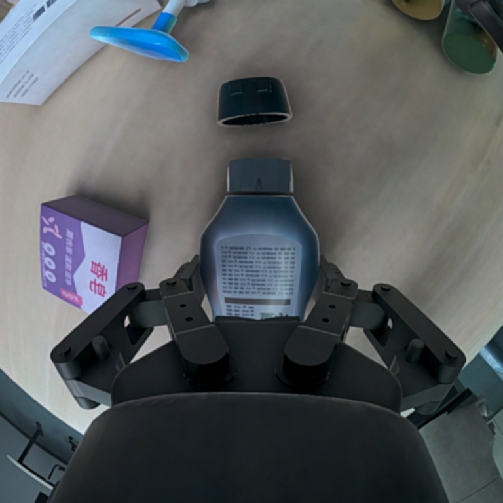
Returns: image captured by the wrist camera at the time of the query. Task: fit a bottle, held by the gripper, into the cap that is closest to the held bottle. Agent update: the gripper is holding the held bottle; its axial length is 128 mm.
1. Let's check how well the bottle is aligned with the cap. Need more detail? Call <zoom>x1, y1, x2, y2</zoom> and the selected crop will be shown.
<zoom>90, 60, 380, 350</zoom>
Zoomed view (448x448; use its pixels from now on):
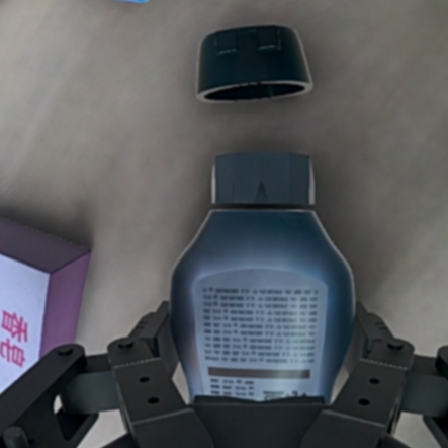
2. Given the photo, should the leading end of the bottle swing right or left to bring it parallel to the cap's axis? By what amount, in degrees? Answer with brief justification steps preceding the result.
Leading end at (262,157)
50 mm back along its center line: (261,299)
If it were straight, that would be at (274,293)
The difference has a component of 13.1 px left
At about 2.72 px/mm, that's 13.1 / 2.72 = 4.8 mm
Its tail end leans asin(4.8 / 50) = 6° that way, so its leading end points right
So: Left, 6 degrees
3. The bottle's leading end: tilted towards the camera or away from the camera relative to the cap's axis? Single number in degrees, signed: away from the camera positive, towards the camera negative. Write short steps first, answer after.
If it were straight, the bottle would be seen about 90° from end-on
It's seen about 83° from end-on
Its tail end leans 90 - 83 = 7° towards the camera, so its leading end points away from the camera
So: 7
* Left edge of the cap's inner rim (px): (204,98)
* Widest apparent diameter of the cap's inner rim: 102 px
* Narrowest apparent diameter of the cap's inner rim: 16 px
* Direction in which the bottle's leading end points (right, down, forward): [0.00, -0.97, -0.23]
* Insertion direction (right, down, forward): [-0.10, -0.93, -0.35]
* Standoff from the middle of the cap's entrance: 23.1 mm
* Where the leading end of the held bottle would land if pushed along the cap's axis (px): (256,92)
